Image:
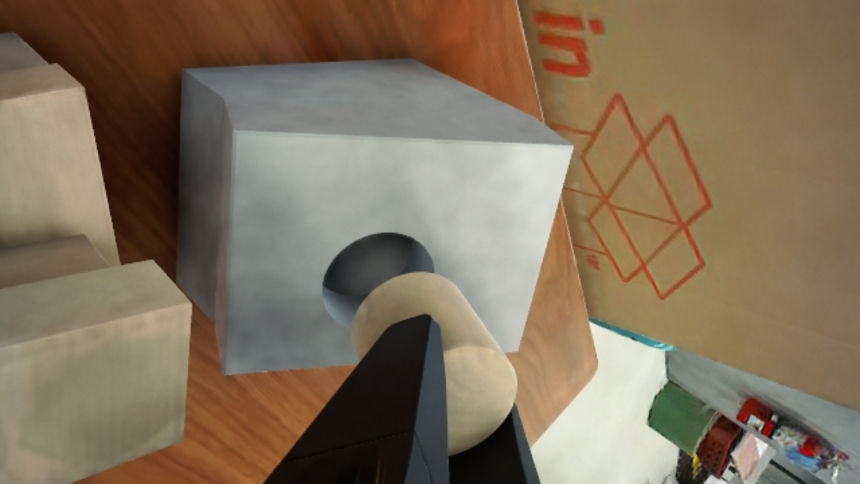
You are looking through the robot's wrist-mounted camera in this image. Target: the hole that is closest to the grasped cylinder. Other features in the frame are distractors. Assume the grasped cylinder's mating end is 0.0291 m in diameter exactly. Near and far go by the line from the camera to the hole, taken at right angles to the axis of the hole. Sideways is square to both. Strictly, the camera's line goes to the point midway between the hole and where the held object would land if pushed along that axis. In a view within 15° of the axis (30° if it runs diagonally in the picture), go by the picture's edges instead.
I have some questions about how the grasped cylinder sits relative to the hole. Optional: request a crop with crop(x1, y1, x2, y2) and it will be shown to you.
crop(250, 170, 530, 450)
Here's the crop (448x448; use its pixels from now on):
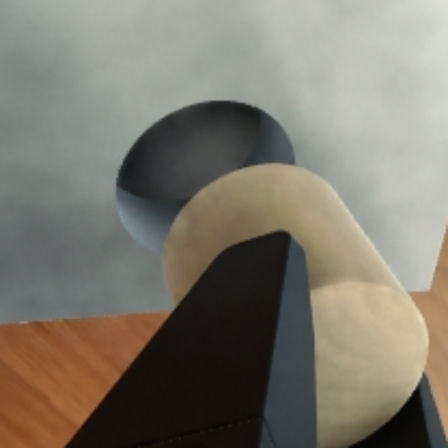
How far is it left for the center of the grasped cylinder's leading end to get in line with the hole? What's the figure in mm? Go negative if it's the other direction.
1.8
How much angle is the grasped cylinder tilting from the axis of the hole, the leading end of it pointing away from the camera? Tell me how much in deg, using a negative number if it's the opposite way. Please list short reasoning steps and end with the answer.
Leading end at [254, 244]
30 mm back along its center line: [329, 374]
If it were straight, that would be at [327, 376]
The difference has a component of 0.2 px toward the camera
At about 5.35 px/mm, that's 0.2 / 5.35 = 0.0 mm
Its rear end leans asin(0.0 / 30) = 0° that way
Answer: 0
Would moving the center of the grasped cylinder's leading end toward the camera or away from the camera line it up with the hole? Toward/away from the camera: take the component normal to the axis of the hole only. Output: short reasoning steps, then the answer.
Leading end at [254, 244], hole at [207, 182]
Gap along the axis ≈ 17.6 mm
Pushed straight in, it lands at [221, 184]
Its miss has a component of 7.9 px away from the camera
Scale that way ≈ 4.94 px/mm
Offset = 7.9 / 4.94 = 1.6 mm
Answer: toward
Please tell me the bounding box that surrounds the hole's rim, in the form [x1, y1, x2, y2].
[116, 100, 295, 258]
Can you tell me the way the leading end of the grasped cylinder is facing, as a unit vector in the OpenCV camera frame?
[-0.34, -0.47, 0.81]
